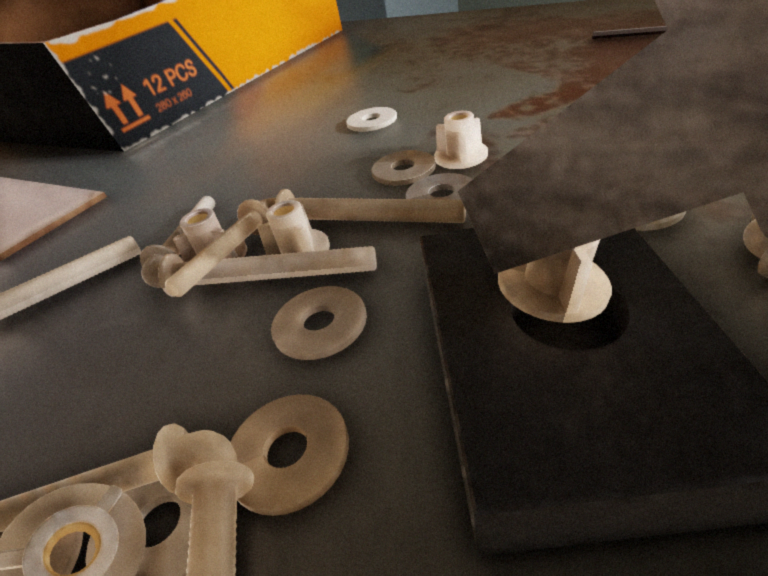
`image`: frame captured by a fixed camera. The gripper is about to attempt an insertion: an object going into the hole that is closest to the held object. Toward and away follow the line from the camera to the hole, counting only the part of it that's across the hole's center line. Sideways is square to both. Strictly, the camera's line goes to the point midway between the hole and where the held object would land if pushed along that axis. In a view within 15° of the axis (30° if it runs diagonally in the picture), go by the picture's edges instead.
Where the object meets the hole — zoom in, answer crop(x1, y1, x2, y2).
crop(400, 200, 650, 450)
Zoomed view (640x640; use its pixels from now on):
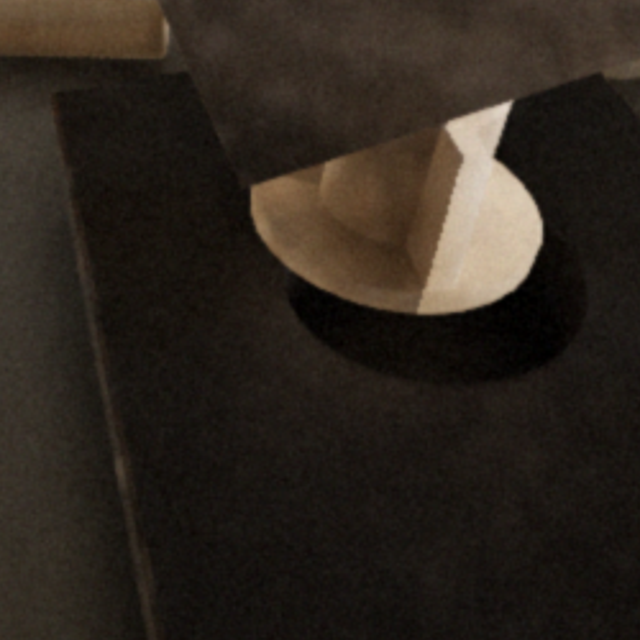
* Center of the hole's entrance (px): (429, 277)
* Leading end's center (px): (388, 219)
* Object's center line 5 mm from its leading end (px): (401, 175)
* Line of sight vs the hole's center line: 46°
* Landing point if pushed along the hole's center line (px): (385, 254)
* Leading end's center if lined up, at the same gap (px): (434, 242)
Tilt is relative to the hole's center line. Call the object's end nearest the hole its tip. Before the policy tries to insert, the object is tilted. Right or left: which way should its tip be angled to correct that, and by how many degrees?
Right, 8 degrees
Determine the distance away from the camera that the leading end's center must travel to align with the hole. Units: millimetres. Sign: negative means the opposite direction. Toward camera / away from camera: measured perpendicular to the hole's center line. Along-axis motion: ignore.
-2.3
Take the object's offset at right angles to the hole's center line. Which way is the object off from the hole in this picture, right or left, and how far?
Left, 3.9 mm
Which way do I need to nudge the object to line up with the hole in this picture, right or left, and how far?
Right, 3.9 mm
